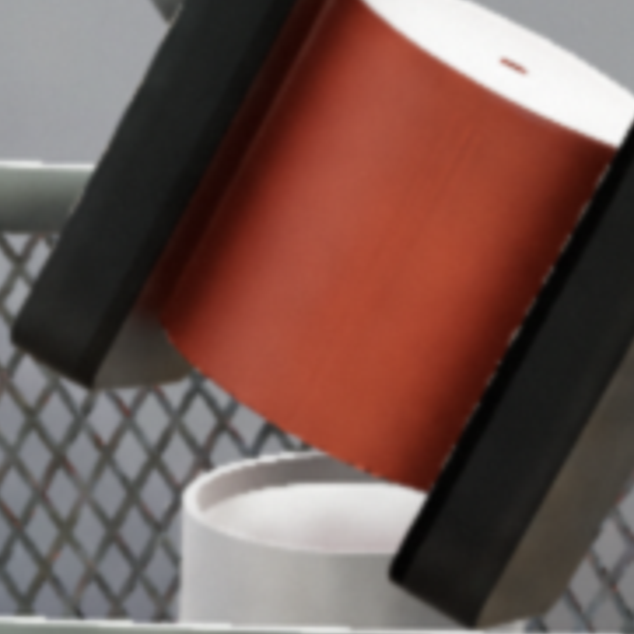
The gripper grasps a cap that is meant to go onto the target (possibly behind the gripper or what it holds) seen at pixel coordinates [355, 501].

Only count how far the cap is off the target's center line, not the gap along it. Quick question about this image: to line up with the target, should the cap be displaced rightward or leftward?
It should be displaced rightward.

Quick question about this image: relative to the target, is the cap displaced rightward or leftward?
It's displaced leftward.

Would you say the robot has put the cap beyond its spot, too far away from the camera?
No

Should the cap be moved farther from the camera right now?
Yes

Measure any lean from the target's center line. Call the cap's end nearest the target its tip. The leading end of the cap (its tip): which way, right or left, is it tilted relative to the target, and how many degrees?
Left, 26°

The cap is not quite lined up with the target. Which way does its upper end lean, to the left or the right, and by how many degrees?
To the right, 26°
